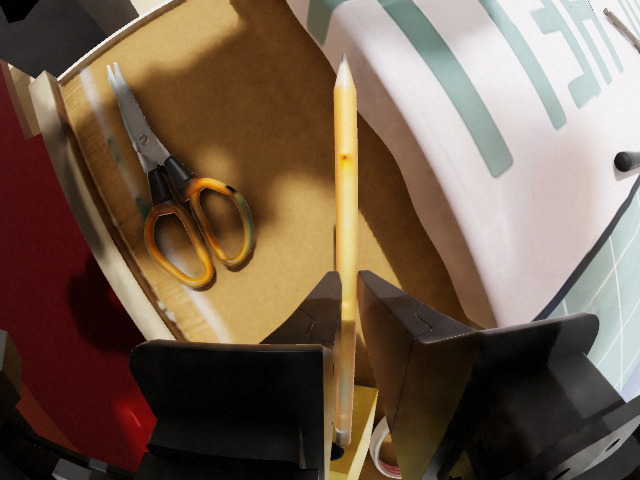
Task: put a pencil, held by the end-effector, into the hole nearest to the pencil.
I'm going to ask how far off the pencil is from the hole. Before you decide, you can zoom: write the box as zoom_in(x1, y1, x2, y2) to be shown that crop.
zoom_in(280, 380, 380, 480)
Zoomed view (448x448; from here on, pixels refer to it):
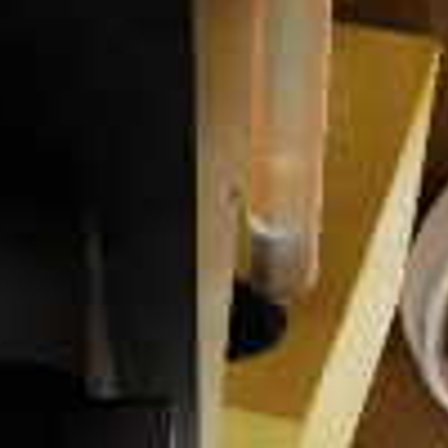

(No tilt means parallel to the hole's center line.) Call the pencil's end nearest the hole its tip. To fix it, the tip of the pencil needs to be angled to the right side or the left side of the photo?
It needs to be angled to the left side.

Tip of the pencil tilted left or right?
Right

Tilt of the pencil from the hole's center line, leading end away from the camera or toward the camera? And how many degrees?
Away, 9 degrees

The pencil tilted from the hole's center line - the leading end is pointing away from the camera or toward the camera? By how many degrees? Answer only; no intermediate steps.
Away, 9 degrees

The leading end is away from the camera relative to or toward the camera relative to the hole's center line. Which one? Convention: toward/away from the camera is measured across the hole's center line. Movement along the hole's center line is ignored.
Away

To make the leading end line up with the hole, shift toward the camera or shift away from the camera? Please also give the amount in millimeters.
Toward, 4.4 mm

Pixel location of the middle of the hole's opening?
(219, 317)

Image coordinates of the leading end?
(280, 284)

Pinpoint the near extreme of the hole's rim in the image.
(213, 356)

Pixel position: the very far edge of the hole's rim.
(224, 280)

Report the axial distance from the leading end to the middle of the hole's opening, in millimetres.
2.0 mm

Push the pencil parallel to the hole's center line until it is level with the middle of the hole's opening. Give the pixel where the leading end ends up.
(279, 297)
